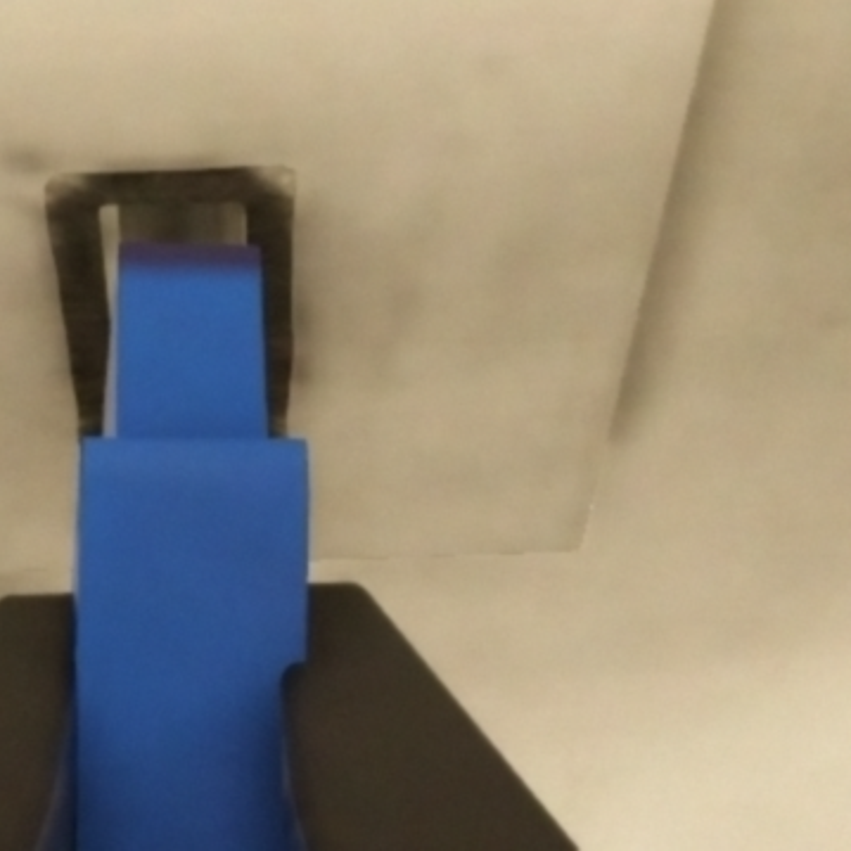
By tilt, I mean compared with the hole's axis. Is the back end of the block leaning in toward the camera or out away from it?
away
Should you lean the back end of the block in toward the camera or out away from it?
toward
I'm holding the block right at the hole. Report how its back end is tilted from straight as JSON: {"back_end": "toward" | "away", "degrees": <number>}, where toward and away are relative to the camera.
{"back_end": "away", "degrees": 12}
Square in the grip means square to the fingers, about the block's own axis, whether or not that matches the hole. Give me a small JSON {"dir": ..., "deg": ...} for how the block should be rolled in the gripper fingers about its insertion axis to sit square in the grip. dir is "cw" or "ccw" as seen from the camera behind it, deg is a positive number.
{"dir": "ccw", "deg": 6}
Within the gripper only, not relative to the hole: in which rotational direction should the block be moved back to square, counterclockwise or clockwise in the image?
Counterclockwise
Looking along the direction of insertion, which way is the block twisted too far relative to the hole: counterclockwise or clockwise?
clockwise
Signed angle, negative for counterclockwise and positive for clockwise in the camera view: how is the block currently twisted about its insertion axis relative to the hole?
6°
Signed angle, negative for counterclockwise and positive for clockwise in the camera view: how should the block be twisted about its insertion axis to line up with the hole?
-6°
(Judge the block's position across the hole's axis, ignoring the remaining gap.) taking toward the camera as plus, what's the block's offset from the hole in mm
+4.7 mm
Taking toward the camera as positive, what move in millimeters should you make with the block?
-4.7 mm
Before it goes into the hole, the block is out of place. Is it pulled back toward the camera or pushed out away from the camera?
Pulled back
